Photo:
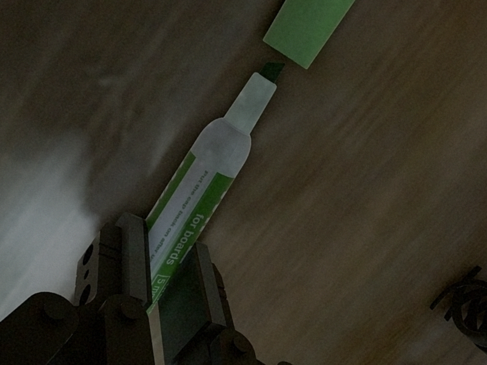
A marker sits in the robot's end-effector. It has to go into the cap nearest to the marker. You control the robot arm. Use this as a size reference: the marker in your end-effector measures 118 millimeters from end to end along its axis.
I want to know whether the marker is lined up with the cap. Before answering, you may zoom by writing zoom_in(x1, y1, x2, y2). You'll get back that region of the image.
zoom_in(180, 0, 350, 170)
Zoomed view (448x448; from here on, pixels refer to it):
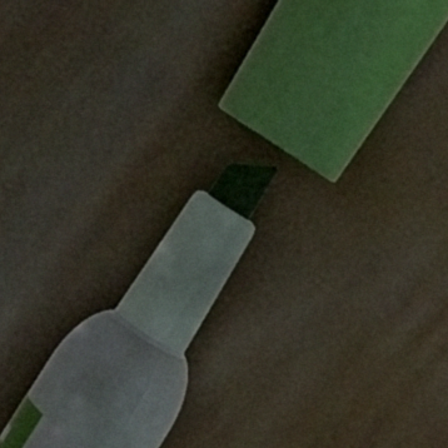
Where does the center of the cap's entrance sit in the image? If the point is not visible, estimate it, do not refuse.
(276, 144)
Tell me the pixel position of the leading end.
(266, 160)
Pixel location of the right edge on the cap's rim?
(326, 178)
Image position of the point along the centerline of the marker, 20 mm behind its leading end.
(170, 313)
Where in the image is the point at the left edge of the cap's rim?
(225, 111)
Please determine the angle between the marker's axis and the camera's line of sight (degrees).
89 deg
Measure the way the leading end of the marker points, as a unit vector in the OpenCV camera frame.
[0.53, -0.82, -0.22]
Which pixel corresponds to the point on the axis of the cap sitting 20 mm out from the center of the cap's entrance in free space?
(180, 296)
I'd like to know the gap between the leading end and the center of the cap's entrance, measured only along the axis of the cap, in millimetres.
2.0 mm
